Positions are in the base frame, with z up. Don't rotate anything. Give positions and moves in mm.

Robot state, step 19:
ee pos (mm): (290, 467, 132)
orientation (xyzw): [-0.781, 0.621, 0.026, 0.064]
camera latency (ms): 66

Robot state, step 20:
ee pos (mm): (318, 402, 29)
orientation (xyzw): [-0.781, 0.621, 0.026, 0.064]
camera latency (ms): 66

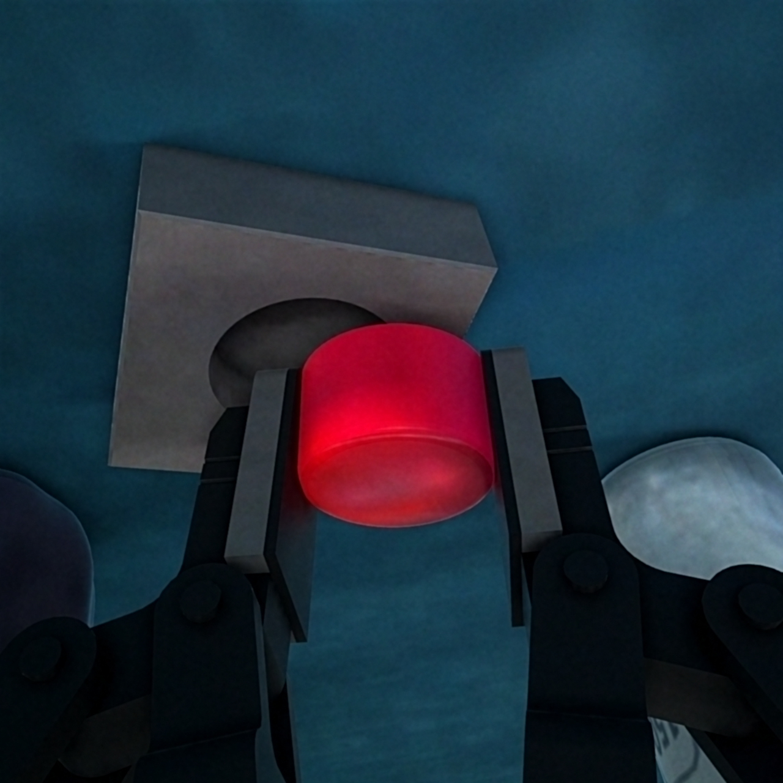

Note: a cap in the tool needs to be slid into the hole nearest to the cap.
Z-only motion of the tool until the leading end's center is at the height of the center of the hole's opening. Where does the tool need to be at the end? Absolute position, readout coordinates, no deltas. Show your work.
Now at (318, 402, 29)
Move by (0, 0, -5)
x: 318 + 0 = 318
y: 402 + 0 = 402
z: 29 - 5 = 24
Answer: (318, 402, 24)
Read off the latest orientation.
[-0.781, 0.621, 0.026, 0.064]
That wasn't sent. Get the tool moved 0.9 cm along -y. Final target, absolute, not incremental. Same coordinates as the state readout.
(318, 393, 29)
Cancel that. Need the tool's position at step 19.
(290, 467, 132)
